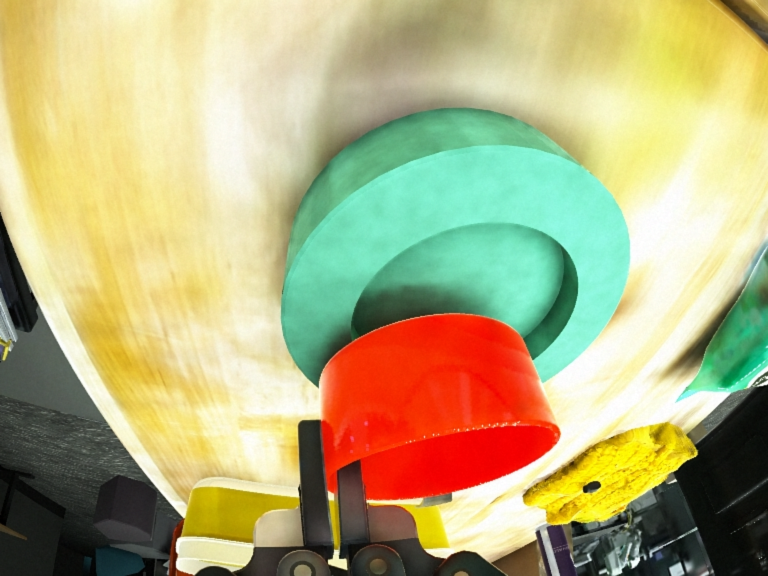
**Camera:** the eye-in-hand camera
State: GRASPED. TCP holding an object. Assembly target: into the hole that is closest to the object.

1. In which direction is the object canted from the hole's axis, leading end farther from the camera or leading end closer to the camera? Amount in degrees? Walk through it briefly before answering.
If it were straight, the object would be seen about 55° from end-on
It's seen about 62° from end-on
Its back end leans 62 - 55 = 7° farther from the camera, so its leading end points closer to the camera
Final answer: 7° closer

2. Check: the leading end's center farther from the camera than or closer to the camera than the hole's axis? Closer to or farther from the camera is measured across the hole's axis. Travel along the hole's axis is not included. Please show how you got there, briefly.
Leading end at [424, 375], hole at [470, 324]
Gap along the axis ≈ 5.5 mm
Pushed straight in, it lands at [421, 363]
Its miss has a component of 23.6 px farther from the camera
Scale that way ≈ 1.84 px/mm
Offset = 23.6 / 1.84 = 12.8 mm
Final answer: Farther
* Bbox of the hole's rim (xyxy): [350, 222, 577, 391]
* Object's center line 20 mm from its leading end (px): [435, 429]
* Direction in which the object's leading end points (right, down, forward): [-0.13, -0.74, 0.66]
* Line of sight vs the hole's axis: 50°
